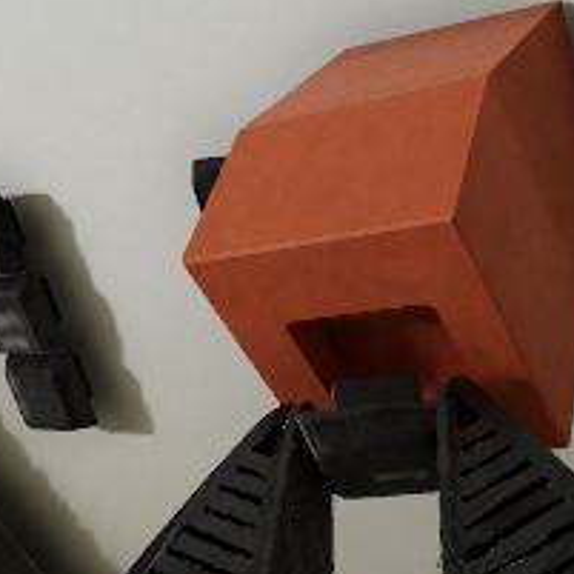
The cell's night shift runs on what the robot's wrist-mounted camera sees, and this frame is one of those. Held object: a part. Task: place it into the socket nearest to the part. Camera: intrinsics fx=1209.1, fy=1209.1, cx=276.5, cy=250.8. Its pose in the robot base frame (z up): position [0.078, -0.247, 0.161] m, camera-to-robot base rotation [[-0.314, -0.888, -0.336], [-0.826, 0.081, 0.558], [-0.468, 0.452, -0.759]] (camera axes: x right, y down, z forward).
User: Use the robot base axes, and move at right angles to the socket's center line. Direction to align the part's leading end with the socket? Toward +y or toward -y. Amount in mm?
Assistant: -y, 0.2 mm

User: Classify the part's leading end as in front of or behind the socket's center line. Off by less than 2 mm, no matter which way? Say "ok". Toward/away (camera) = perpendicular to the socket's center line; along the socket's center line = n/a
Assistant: ok

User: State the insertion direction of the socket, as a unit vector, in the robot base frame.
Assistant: [0.32, 0.10, -0.94]

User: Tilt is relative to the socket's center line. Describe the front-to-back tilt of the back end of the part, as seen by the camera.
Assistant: Leaning away from the camera

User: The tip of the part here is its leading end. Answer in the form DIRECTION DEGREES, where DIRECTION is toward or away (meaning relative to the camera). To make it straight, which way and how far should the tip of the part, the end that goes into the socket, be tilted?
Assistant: away 10

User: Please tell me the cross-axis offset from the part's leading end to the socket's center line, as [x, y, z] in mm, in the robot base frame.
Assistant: [0.4, -0.2, 0.1]

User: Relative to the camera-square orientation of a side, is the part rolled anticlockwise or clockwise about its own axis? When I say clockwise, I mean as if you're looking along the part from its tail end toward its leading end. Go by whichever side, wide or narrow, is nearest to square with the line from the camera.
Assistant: Anticlockwise

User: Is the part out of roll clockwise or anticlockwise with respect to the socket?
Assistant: Clockwise

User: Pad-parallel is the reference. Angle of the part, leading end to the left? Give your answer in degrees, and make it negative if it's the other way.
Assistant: 0

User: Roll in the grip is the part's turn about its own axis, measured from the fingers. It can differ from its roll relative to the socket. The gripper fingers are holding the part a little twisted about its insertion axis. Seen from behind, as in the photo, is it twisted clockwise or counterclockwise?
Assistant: Clockwise

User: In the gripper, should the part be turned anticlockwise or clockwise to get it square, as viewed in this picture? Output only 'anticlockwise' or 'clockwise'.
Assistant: anticlockwise
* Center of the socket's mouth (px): [387, 367]
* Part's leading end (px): [380, 395]
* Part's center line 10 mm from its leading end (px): [384, 473]
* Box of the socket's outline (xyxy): [281, 302, 492, 424]
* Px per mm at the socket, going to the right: 8.2
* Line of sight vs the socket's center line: 52°
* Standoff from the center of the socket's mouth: 4.0 mm
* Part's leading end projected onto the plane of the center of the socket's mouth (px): [386, 370]
